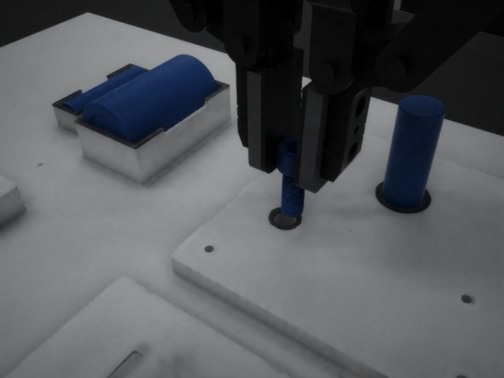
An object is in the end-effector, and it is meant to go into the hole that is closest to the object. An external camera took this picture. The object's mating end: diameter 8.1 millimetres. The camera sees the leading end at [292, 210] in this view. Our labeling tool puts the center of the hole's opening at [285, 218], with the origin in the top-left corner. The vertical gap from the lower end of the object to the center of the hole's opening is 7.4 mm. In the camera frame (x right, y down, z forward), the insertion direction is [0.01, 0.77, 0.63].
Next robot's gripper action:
Shift the object 2 mm left and 4 mm away from the camera. Then guide it straight in.

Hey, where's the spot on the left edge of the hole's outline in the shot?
[273, 217]

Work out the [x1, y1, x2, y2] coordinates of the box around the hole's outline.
[273, 210, 296, 226]

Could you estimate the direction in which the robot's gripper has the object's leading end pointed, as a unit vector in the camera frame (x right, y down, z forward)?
[0.01, 0.76, 0.65]

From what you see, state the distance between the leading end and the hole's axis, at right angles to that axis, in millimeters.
5 mm
